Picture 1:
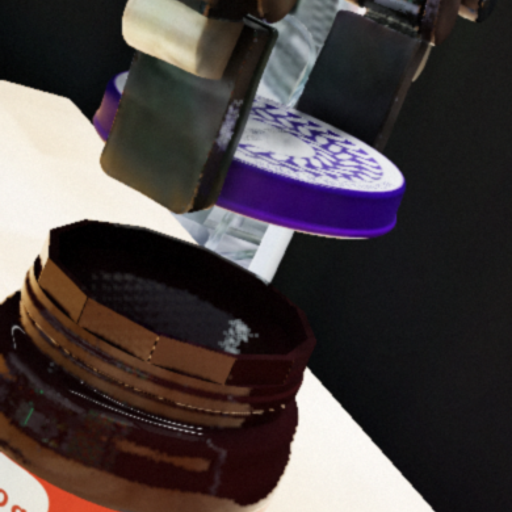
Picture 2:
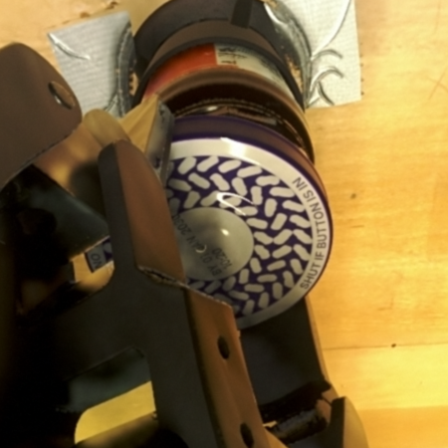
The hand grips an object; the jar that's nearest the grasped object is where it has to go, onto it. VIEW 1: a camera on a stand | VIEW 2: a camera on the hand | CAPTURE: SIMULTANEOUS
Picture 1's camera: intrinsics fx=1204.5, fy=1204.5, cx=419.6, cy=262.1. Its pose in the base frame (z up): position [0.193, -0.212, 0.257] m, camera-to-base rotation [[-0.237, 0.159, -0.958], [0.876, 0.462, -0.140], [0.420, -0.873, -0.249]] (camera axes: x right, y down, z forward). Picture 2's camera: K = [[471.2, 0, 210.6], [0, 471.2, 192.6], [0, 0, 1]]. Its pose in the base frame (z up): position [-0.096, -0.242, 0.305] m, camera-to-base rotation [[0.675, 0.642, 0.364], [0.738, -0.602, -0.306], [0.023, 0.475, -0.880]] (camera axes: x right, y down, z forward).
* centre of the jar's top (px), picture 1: [185, 286]
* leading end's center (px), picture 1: [248, 170]
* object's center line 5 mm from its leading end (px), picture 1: [255, 148]
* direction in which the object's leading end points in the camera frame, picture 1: [-0.36, 0.89, 0.27]
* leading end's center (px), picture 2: [207, 226]
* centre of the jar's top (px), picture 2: [225, 199]
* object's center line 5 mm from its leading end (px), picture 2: [207, 237]
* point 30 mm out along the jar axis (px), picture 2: [230, 253]
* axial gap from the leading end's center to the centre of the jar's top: 26.1 mm
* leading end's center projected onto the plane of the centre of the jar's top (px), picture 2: [206, 183]
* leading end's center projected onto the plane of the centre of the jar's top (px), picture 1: [201, 278]
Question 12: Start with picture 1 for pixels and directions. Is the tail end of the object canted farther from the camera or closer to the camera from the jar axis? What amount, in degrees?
closer, 1.0°
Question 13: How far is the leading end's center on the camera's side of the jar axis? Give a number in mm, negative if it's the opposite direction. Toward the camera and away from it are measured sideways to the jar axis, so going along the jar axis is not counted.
-8.5
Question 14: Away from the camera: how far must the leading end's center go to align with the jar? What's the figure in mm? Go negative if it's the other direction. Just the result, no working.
-8.5
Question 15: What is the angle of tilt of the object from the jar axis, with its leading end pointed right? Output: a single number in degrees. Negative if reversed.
3.8
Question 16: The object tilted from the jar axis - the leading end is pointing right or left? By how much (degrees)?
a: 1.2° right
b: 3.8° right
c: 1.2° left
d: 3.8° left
b
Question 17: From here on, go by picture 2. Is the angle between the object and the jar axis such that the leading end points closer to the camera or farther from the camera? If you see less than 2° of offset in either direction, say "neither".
closer
